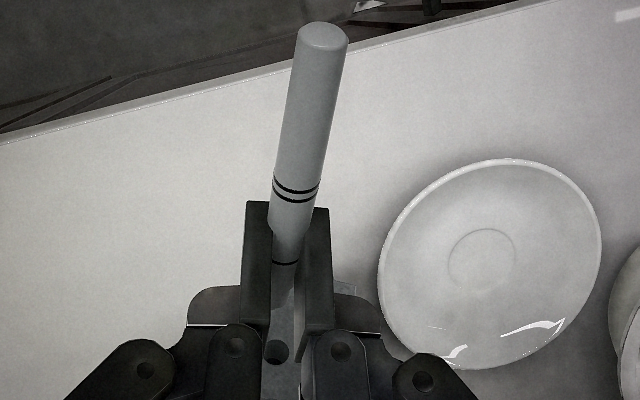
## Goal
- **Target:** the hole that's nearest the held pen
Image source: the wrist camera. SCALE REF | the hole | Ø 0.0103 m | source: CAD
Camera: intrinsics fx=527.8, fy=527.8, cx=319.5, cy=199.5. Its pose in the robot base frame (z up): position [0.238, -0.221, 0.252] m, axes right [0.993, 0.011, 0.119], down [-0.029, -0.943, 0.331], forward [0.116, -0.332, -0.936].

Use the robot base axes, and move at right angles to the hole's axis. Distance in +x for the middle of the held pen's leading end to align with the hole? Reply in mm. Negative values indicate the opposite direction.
4.3
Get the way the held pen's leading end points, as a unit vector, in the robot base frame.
[-0.09, -0.87, -0.48]
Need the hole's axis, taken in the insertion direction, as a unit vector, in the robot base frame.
[-0.09, -0.86, -0.51]
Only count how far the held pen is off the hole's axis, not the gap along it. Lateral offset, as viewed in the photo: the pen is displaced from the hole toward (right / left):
Left
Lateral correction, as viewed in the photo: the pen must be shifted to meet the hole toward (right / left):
Right
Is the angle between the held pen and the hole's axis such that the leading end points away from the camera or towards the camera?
Towards
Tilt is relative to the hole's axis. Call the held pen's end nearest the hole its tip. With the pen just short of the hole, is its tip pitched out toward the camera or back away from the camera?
Out toward the camera
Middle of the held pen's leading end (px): (272,308)
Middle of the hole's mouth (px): (275,352)
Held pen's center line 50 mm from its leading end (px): (288,208)
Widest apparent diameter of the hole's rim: 27 px
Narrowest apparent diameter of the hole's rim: 25 px
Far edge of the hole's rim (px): (278,339)
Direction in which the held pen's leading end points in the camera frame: [-0.15, 0.67, 0.73]
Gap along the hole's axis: 33.3 mm
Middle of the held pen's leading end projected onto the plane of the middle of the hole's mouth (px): (264,351)
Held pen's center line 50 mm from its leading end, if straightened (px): (288,214)
